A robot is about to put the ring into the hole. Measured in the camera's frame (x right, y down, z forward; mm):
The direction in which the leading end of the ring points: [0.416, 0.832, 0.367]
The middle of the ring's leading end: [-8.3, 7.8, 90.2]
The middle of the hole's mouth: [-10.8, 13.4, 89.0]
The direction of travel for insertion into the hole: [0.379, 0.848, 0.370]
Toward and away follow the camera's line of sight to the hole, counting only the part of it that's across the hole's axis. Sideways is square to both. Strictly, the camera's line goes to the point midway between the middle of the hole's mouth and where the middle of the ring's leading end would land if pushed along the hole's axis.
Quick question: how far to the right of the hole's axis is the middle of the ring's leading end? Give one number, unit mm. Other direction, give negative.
4.9
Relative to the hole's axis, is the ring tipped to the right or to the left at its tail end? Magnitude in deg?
Left, 2°
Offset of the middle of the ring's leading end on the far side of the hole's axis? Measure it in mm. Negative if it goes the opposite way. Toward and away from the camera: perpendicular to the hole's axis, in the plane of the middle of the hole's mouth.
1.9
